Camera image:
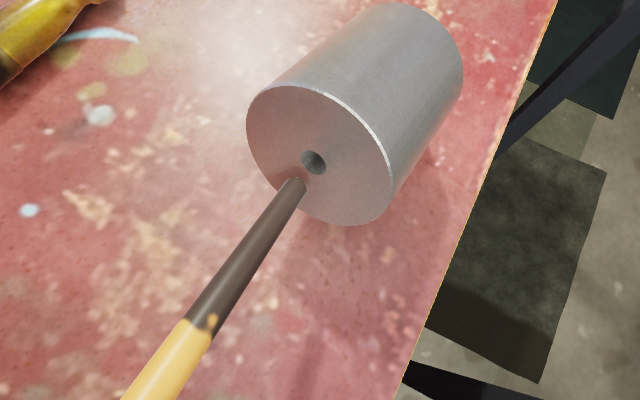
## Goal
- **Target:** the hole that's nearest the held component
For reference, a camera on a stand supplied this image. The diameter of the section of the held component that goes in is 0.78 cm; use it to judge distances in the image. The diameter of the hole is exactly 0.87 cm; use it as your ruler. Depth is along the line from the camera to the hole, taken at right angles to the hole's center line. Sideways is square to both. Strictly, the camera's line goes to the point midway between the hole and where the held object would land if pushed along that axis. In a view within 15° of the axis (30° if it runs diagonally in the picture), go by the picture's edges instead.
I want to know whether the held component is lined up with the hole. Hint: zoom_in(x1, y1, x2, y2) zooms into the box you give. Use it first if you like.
zoom_in(200, 130, 330, 260)
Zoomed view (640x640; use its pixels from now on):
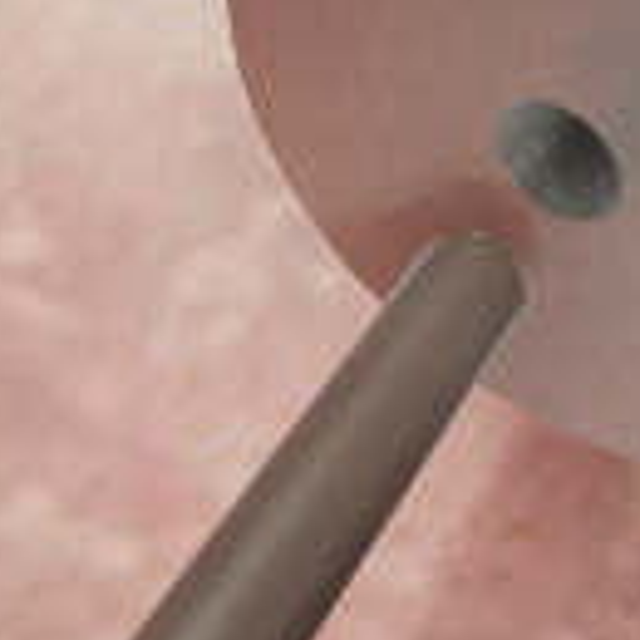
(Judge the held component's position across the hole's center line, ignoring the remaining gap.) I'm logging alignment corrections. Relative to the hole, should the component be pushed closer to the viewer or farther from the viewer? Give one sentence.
It should be pushed closer to the viewer.
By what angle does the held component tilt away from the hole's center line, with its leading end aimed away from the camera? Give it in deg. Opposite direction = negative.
4.4
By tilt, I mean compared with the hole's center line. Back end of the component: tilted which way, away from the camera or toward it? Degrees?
Toward the camera, 4.4°
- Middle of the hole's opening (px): [557, 162]
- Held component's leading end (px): [489, 258]
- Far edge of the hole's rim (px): [526, 196]
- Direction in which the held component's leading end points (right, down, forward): [0.41, -0.65, 0.64]
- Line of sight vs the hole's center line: 51.1°
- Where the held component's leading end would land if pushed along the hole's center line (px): [528, 215]
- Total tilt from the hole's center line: 7.0°
